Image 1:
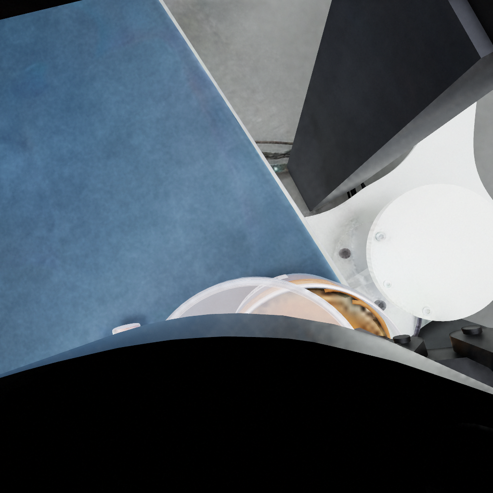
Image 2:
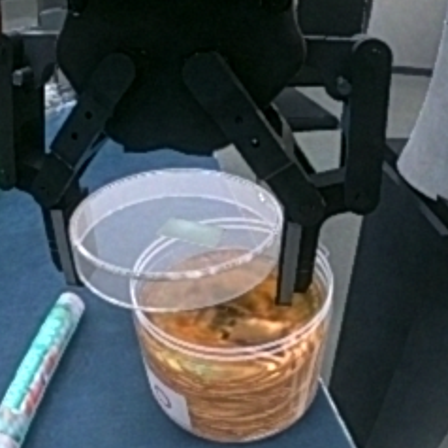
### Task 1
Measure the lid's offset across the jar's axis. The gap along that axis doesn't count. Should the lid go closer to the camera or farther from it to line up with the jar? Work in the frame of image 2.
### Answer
Closer

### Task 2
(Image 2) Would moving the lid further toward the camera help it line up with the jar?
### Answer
Yes

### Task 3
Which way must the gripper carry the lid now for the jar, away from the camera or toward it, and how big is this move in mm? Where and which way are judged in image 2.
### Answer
Toward the camera, 11.7 mm.

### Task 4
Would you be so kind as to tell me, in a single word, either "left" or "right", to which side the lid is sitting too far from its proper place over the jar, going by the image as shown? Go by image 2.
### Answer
left

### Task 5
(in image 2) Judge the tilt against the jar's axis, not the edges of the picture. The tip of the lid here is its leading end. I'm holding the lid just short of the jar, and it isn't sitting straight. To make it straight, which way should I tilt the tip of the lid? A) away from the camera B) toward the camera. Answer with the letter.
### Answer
A

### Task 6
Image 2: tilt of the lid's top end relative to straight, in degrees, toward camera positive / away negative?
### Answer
-2°

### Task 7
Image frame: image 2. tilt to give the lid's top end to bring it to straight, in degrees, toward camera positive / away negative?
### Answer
+2°

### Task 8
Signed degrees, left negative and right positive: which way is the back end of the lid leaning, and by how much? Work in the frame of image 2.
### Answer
+2°

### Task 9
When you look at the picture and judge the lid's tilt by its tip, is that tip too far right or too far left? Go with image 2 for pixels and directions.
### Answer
The tip is too far left.
